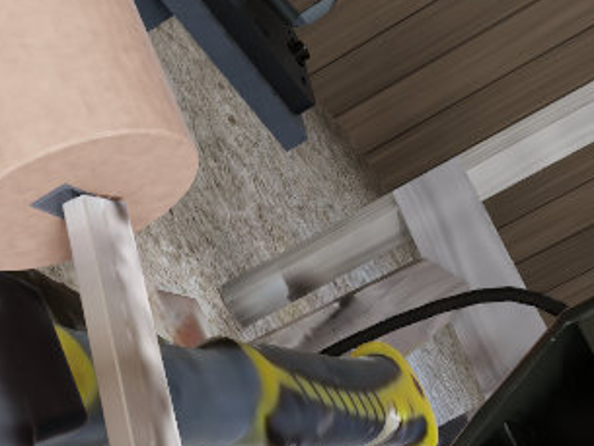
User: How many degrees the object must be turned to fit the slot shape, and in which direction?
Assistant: 7° clockwise

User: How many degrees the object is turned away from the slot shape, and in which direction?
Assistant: 7° counterclockwise

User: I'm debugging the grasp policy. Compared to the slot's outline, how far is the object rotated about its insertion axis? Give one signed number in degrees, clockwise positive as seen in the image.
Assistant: -7°

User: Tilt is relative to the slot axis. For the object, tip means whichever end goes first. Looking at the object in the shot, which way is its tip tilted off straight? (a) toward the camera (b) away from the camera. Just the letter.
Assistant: a

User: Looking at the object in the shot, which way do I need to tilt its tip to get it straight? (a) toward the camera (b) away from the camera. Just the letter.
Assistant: b

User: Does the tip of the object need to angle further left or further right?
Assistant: Further left

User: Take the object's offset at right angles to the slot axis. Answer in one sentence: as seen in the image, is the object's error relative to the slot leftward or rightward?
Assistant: Its error is rightward.

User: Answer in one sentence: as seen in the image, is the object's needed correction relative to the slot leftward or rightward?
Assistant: Its needed correction is leftward.
